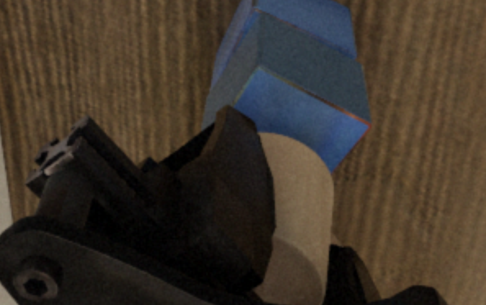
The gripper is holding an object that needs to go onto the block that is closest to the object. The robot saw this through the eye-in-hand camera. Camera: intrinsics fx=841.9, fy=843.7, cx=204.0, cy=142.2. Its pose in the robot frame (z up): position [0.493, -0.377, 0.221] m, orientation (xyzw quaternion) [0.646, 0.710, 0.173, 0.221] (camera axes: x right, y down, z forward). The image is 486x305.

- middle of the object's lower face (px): (265,186)
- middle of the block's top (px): (282,143)
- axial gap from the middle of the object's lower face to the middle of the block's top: 12.8 mm
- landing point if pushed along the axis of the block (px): (267,154)
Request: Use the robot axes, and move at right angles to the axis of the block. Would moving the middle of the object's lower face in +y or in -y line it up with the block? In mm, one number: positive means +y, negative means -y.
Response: +3.0
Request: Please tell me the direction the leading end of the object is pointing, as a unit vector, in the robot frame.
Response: [-0.07, 0.08, -0.99]
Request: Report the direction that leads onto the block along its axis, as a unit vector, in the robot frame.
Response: [0.00, 0.00, -1.00]
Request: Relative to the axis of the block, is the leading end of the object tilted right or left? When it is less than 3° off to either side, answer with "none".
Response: right
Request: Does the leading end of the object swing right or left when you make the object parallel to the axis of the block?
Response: left
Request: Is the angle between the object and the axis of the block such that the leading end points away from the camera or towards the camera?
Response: towards
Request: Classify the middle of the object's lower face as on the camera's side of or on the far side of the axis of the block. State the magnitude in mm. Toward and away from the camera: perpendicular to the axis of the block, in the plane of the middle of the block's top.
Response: 3.2 mm to the far side
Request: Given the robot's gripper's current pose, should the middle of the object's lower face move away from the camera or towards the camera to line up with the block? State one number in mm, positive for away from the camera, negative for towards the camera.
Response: -3.2
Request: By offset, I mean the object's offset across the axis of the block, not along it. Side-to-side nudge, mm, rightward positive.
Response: 3.3 mm
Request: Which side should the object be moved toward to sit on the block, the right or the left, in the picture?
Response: right
